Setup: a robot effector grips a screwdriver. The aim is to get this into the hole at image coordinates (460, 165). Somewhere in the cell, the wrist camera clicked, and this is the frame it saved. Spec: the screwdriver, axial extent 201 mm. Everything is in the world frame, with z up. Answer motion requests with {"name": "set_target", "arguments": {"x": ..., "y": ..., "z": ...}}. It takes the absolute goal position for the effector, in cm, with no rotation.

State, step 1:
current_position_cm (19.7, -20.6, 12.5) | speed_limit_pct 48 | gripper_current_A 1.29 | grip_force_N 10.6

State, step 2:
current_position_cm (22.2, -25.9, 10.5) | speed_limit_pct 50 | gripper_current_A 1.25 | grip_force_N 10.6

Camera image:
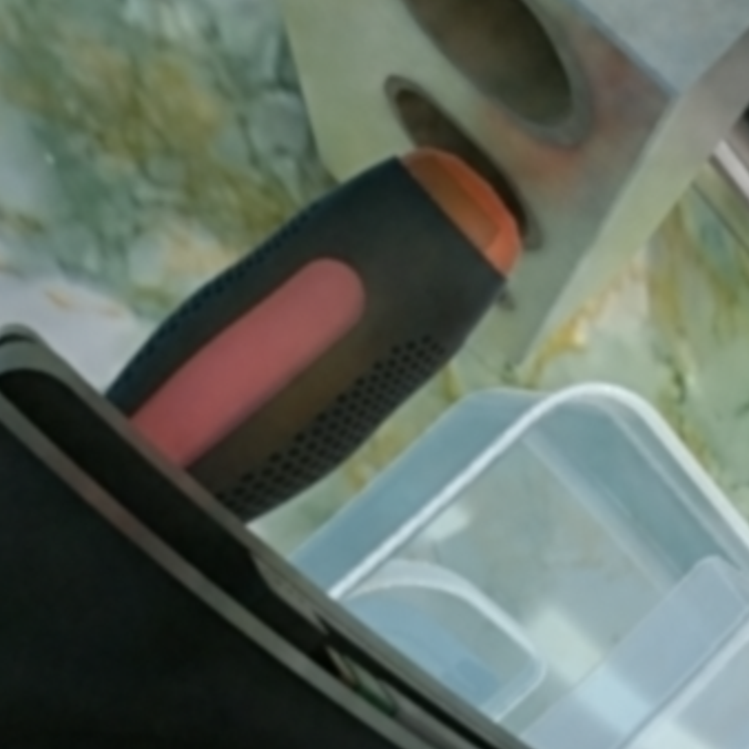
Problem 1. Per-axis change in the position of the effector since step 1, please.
(2.5, -5.3, -2.0)
